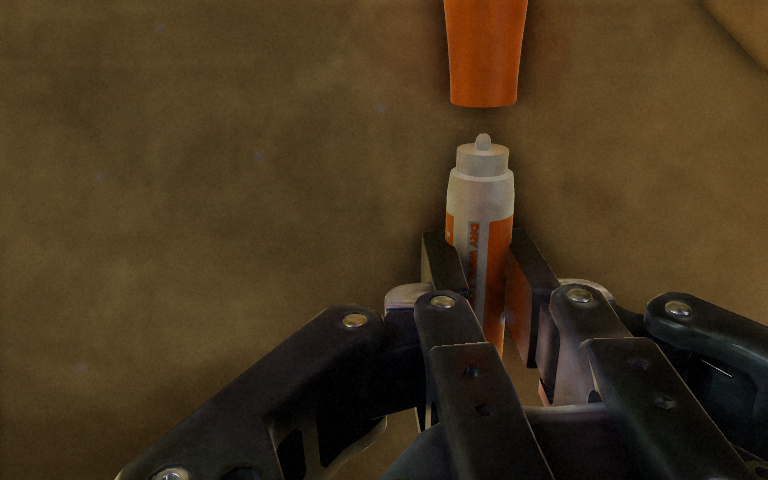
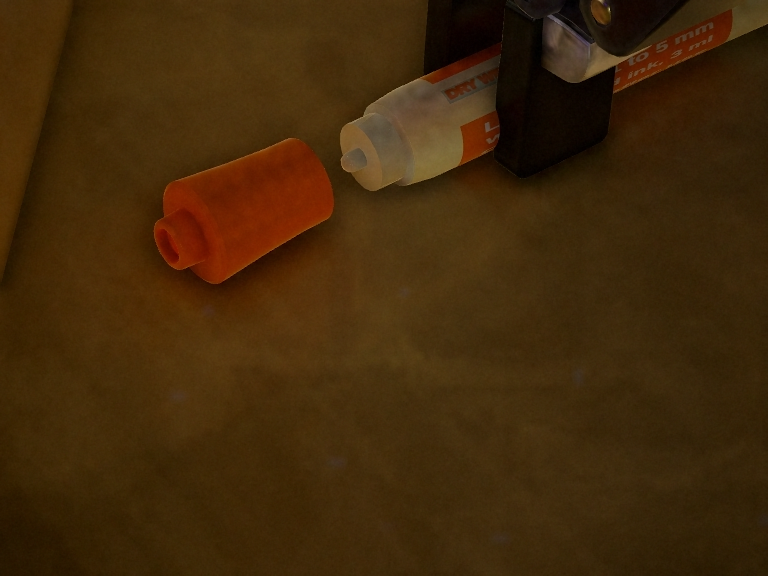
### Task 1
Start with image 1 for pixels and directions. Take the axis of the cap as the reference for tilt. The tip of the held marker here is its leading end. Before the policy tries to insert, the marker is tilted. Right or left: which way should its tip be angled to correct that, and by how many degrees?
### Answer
Left, 2 degrees
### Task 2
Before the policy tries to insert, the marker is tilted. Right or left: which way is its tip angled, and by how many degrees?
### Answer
Right, 2 degrees
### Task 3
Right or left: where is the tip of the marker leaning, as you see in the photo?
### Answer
right
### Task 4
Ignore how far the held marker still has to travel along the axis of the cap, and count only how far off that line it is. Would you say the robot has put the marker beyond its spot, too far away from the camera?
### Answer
Yes
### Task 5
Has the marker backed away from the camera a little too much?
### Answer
Yes
